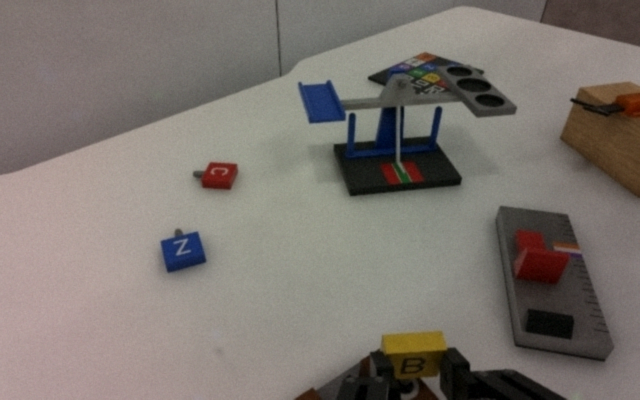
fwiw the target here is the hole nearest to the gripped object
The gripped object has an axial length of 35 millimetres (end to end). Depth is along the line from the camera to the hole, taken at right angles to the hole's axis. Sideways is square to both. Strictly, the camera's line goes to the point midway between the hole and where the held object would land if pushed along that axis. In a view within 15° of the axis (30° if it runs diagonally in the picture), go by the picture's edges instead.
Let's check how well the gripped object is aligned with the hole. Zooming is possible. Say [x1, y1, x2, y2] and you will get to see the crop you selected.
[360, 300, 460, 400]
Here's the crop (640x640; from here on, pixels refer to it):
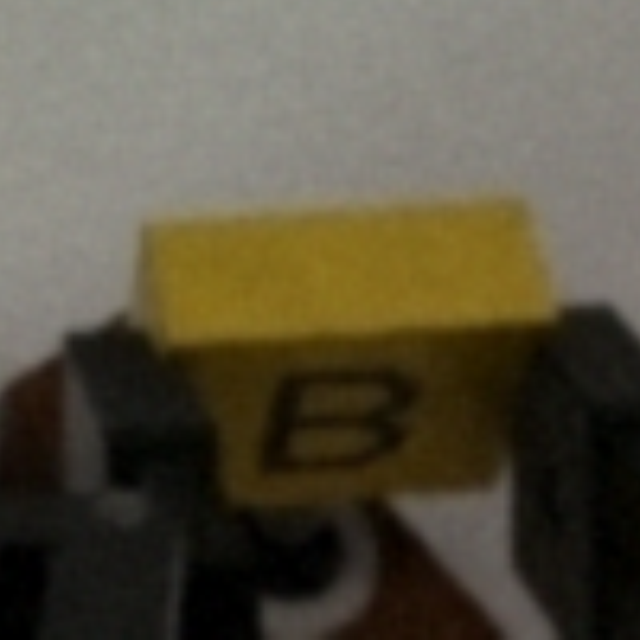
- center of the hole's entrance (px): (282, 547)
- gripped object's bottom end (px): (285, 514)
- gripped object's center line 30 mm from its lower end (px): (339, 307)
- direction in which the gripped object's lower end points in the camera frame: [0.01, 0.74, 0.68]
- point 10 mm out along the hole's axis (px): (299, 474)
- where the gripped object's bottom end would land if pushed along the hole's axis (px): (282, 524)
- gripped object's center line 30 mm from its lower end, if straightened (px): (340, 279)
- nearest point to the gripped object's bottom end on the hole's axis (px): (284, 537)
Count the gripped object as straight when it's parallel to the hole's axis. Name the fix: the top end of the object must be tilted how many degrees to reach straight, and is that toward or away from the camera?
4 degrees away from the camera
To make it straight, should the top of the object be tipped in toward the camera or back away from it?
It should be tipped 4 degrees back away from the camera.
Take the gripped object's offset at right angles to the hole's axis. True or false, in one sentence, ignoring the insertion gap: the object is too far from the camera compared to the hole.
True, it is too far from the camera.
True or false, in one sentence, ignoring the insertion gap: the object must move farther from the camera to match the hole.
False, it must not move farther from the camera.
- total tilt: 4 deg
